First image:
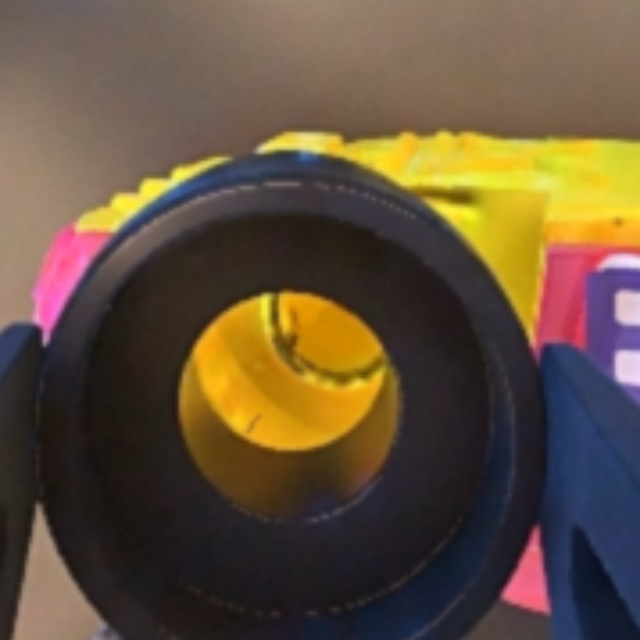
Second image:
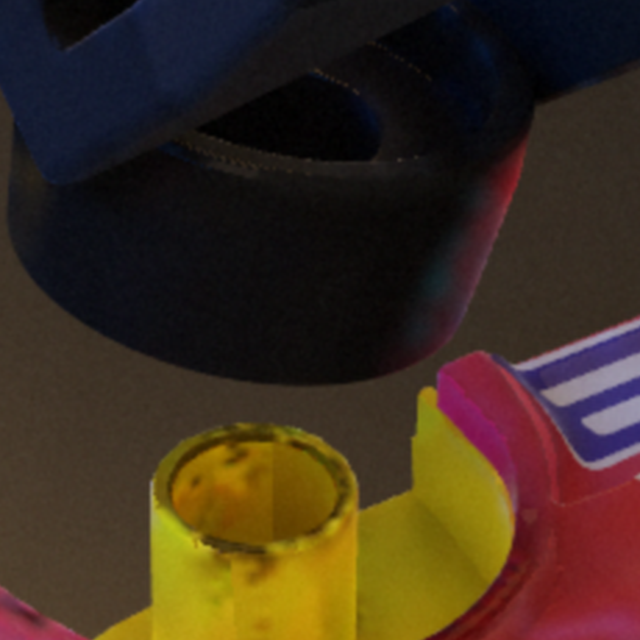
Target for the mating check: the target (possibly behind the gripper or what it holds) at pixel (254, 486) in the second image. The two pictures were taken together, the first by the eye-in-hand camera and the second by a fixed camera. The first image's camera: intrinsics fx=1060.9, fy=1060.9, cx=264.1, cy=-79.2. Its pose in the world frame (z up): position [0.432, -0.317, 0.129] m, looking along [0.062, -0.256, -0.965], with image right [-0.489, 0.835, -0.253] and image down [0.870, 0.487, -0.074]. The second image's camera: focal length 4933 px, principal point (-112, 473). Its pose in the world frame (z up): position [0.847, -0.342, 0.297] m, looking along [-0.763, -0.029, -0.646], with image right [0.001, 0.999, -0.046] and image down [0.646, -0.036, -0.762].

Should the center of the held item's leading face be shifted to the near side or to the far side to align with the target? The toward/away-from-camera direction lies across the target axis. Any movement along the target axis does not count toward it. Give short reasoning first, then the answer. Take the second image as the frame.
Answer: The second image: leading end at (236, 254), target at (254, 486)
The first image: leading end at (289, 350), target at (333, 313)
Let g be the gap along the axis, d the offset away from the second image's camera, and s the offset to the right in the second image
s ≈ -1.7 mm
In the second image it looks 21.8 mm out along the axis: 0.76 g + 0.65 d = 21.8
In the first image it looks 6.0 mm out along the axis: 0.33 g - 0.94 d - 0.01 s = 6.0
Solving: g = 26.2 mm, d = 2.8 mm
Answer: Near side
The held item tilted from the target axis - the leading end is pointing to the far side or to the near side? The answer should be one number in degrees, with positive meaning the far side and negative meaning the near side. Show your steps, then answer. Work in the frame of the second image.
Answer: If it were straight, the held item would be seen about 52° from end-on
It's seen about 59° from end-on
Its rear end leans 59 - 52 = 7° to the far side, so its leading end points to the near side
Answer: -7
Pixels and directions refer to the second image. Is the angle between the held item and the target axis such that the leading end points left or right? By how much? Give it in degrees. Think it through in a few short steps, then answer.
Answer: Leading end at (236, 254)
10 mm back along its center line: (257, 164)
If it were straight, that would be at (236, 169)
The difference has a component of 21.2 px right
At about 10.81 px/mm, that's 21.2 / 10.81 = 2.0 mm
Its rear end leans asin(2.0 / 10) = 12° that way, so its leading end points left
Answer: Left, 12°
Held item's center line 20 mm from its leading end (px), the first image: (288, 425)
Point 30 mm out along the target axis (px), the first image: (280, 392)
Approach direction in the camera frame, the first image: [0.25, 0.07, 0.96]
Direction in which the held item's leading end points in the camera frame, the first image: [0.03, 0.06, 1.00]
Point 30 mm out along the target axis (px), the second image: (254, 241)
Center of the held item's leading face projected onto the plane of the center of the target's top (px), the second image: (236, 467)
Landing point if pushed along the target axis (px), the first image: (334, 288)
